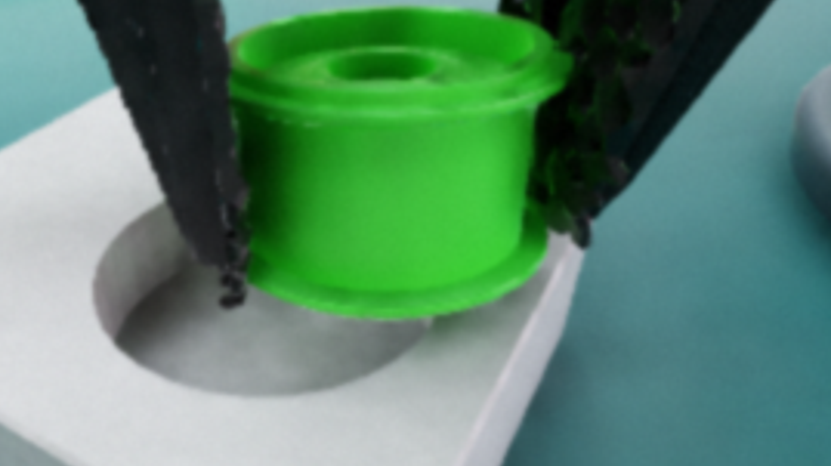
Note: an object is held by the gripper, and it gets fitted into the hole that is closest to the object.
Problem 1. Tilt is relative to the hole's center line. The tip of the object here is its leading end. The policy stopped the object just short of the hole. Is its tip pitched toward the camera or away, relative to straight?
Its tip is pitched toward the camera.
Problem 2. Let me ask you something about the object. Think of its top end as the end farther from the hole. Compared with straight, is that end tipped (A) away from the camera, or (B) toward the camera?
A
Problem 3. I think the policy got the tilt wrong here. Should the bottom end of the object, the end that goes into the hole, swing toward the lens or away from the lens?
away
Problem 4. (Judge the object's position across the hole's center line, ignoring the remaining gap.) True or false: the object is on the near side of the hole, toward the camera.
False
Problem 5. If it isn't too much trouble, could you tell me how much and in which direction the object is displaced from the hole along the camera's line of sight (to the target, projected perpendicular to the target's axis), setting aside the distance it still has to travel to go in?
2 mm away from the camera
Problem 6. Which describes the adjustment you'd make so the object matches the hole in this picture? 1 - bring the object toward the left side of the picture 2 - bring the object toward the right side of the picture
1
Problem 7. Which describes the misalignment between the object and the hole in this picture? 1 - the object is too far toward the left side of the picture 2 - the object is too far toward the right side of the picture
2
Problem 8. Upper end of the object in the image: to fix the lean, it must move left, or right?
right
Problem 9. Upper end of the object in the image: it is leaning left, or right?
left
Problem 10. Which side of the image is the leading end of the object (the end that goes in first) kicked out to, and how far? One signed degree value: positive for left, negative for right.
-1.9°
